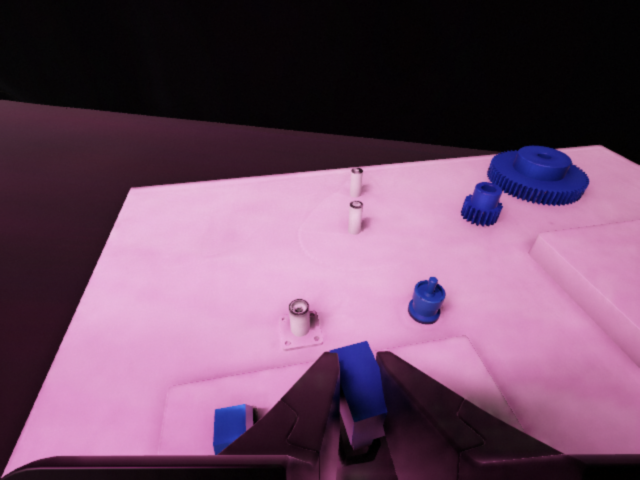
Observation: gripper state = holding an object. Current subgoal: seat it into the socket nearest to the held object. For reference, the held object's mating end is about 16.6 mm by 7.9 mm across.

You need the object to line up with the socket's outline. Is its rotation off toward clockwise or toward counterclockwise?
It's off toward counterclockwise.
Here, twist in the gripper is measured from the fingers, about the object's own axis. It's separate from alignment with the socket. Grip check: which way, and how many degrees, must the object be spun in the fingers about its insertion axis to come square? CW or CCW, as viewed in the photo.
CW 16°
